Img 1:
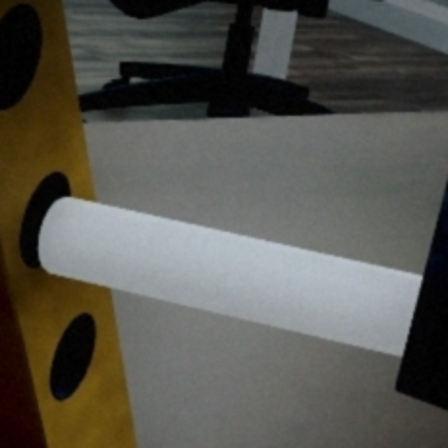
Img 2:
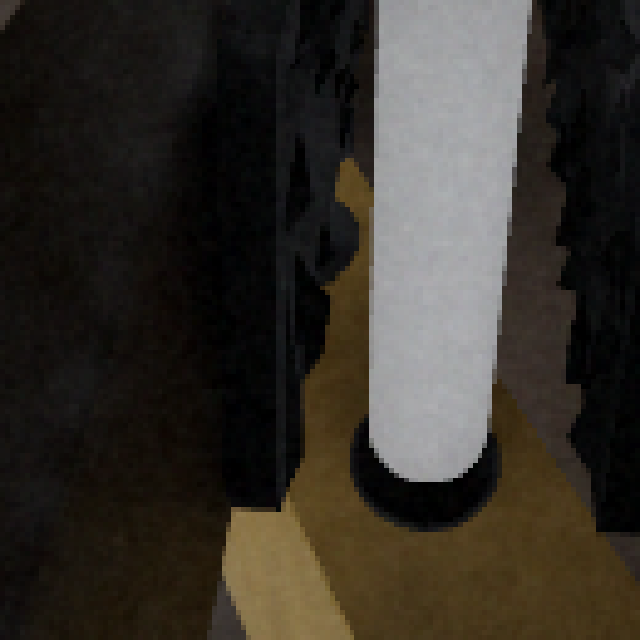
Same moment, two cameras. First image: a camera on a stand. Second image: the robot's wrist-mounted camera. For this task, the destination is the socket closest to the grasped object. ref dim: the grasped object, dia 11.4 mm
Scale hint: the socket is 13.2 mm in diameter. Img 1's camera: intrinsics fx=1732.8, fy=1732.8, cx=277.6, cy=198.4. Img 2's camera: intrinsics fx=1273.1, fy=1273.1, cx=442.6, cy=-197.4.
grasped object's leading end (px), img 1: [55, 234]
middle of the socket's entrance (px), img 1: [46, 219]
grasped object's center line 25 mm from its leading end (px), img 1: [211, 269]
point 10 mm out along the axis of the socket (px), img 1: [106, 238]
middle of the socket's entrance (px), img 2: [425, 458]
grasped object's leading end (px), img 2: [428, 429]
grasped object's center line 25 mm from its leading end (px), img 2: [438, 253]
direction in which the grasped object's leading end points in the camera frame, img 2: [-0.04, 0.86, 0.52]
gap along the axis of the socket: 2 mm
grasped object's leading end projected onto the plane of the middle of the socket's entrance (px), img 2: [427, 442]
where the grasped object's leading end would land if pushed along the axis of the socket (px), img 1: [44, 230]

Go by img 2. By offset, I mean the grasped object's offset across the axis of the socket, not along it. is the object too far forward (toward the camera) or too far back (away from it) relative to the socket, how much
too far back, 2 mm
